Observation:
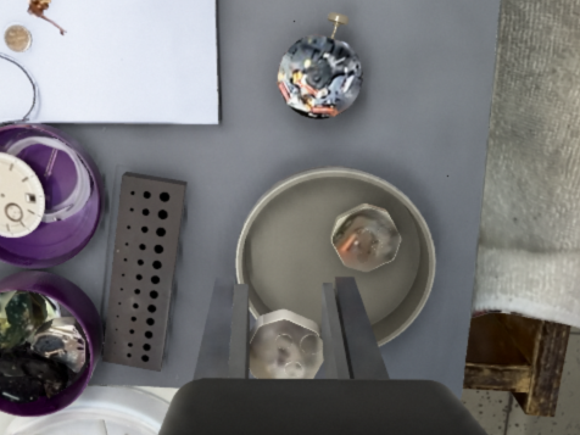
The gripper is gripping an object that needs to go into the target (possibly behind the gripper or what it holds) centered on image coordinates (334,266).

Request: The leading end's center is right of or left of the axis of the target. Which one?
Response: Left
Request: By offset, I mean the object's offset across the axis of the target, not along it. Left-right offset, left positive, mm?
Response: 16.5 mm
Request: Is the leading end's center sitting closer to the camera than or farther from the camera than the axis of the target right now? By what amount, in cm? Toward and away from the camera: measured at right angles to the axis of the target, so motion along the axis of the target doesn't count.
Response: 1.40 cm closer
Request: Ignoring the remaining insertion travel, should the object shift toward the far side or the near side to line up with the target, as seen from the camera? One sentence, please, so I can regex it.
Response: It should shift toward the far side.
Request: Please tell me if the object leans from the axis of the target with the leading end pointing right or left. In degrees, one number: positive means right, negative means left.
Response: 0
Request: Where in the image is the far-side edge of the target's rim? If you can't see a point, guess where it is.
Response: (346, 350)
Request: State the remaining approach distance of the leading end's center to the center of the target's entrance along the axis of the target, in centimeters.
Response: 7.47 cm
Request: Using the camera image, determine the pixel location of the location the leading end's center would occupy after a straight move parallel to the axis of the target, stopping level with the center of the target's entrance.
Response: (280, 234)
